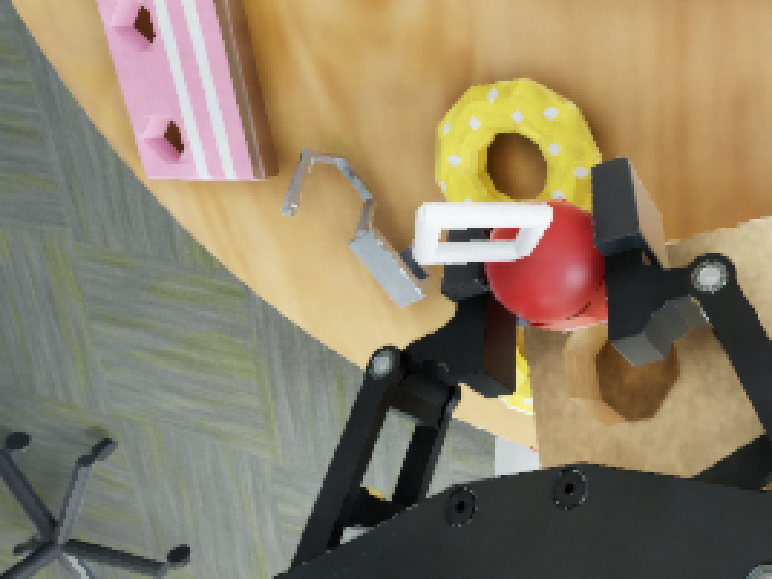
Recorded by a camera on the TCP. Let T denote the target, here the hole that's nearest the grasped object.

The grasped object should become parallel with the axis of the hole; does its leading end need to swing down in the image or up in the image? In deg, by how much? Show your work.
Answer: Leading end at (576, 271)
30 mm back along its center line: (498, 241)
If it were straight, that would be at (504, 227)
The difference has a component of 15.2 px down in the image
At about 6.56 px/mm, that's 15.2 / 6.56 = 2.3 mm
Its rear end leans asin(2.3 / 30) = 4° that way, so its leading end points up in the image
=> 4 degrees down

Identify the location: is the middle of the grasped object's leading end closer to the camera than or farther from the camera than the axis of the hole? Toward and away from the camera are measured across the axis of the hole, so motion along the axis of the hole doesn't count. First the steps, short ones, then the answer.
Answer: Leading end at (576, 271), hole at (618, 361)
Gap along the axis ≈ 7.5 mm
Pushed straight in, it lands at (590, 279)
Its miss has a component of 59.4 px farther from the camera
Scale that way ≈ 4.63 px/mm
Offset = 59.4 / 4.63 = 12.8 mm
=> Farther

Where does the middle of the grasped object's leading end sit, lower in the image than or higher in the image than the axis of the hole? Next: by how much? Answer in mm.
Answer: 12.4 mm higher
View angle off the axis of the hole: 19 degrees
